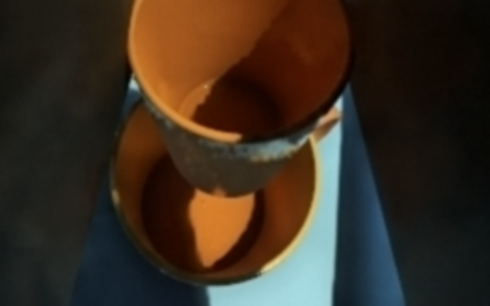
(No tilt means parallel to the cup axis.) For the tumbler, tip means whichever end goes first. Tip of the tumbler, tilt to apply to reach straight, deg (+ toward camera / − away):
2°
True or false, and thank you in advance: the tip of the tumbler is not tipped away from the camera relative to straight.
False
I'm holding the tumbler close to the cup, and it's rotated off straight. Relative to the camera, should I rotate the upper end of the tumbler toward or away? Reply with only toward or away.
away
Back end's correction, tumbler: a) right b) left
a
